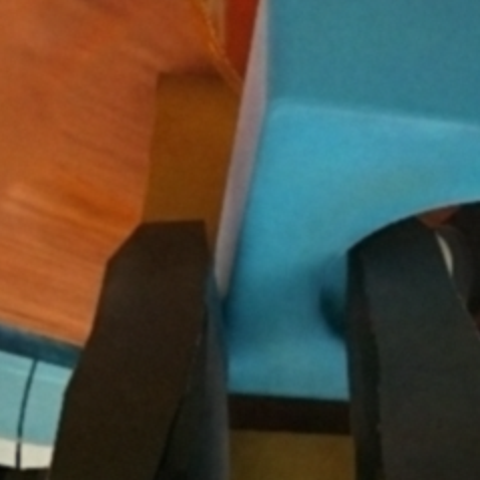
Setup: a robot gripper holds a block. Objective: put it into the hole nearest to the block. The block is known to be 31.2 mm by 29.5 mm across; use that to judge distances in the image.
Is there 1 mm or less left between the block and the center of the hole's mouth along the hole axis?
no

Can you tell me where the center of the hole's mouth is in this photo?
[288, 349]

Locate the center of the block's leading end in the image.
[298, 323]

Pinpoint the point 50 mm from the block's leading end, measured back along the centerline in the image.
[372, 121]

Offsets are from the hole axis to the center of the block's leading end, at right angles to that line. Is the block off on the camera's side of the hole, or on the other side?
the other side

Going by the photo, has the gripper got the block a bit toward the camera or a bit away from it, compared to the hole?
A bit away from the camera, 3.5 mm.

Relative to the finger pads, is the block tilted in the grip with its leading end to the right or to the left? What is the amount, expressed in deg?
left, 12 deg

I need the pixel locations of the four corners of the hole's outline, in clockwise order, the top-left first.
[198, 268], [369, 283], [387, 437], [189, 427]

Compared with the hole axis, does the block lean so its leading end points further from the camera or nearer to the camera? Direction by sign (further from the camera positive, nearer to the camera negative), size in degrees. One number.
1

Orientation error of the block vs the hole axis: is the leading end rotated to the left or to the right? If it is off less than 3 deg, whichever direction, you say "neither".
neither

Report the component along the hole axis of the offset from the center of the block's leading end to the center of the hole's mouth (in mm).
3.4 mm
